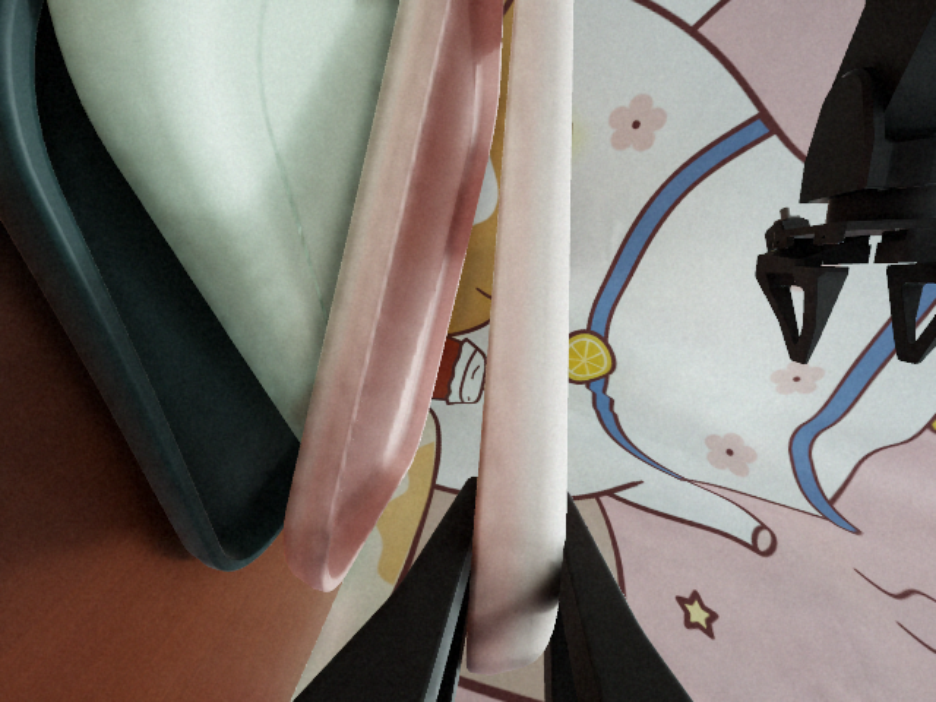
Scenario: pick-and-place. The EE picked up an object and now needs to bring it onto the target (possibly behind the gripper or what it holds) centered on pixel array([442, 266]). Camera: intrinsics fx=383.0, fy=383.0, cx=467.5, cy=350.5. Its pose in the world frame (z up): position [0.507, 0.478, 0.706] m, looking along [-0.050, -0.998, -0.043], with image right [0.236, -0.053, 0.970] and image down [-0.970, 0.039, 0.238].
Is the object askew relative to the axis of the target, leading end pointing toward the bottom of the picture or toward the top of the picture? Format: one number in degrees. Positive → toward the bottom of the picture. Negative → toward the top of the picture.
10
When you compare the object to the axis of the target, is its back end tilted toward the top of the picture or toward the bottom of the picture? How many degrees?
10° up
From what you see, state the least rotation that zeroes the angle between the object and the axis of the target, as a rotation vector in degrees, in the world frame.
[2, -10, 0]
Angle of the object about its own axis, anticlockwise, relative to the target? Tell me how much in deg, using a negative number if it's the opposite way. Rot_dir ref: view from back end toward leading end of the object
-20
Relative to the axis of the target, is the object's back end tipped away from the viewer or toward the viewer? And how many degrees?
0°
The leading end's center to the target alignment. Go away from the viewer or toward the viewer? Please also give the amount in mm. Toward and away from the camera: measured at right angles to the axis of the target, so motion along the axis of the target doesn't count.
Can't tell exactly from this view: probably between 6.0 mm away and 25.0 mm away. A closer look or another angle would help.
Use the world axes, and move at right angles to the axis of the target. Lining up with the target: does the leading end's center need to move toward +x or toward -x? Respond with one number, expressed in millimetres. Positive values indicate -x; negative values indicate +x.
-0.5
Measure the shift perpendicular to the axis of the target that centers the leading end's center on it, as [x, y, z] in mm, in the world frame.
[0.5, -14.4, 0.0]
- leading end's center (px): (498, 275)
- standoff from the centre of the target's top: 26.6 mm
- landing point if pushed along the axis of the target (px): (438, 261)
